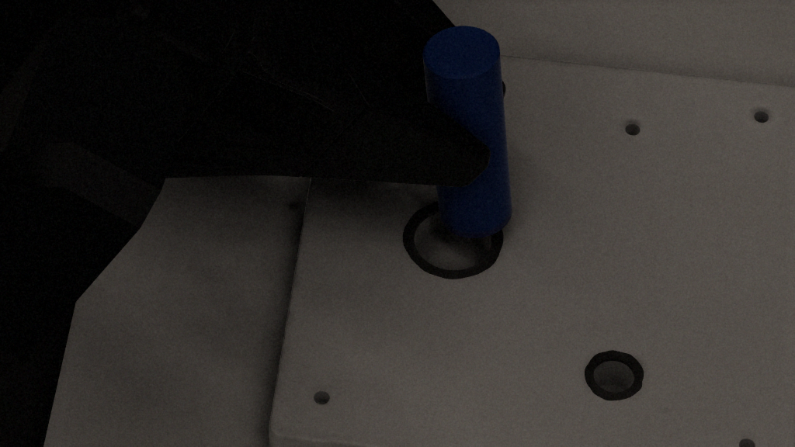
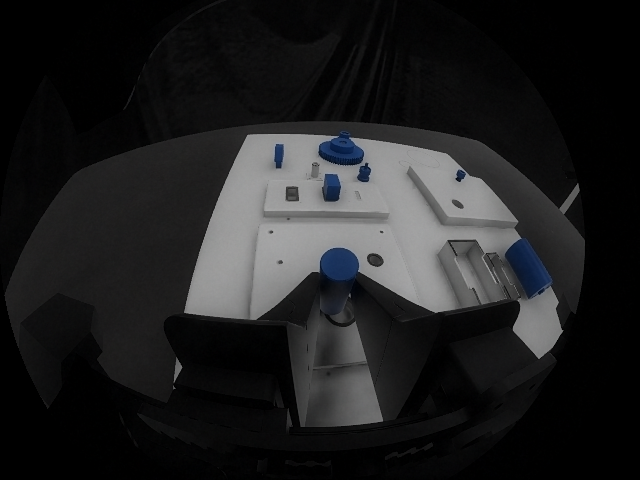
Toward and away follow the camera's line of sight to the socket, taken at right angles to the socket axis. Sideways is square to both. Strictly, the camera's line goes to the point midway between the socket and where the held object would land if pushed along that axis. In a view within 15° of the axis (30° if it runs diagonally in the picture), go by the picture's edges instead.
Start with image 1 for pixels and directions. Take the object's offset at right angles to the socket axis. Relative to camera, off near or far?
Far
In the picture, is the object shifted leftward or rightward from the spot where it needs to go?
It's shifted rightward.
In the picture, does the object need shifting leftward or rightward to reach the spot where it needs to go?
It needs shifting leftward.
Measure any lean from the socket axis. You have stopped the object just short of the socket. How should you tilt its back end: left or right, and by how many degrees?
Right, 7°
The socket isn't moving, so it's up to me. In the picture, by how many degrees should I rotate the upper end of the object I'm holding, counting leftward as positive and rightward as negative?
-7°
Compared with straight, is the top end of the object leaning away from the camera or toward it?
Away
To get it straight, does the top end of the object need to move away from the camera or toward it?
Toward
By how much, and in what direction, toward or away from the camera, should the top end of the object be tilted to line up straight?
5° toward the camera
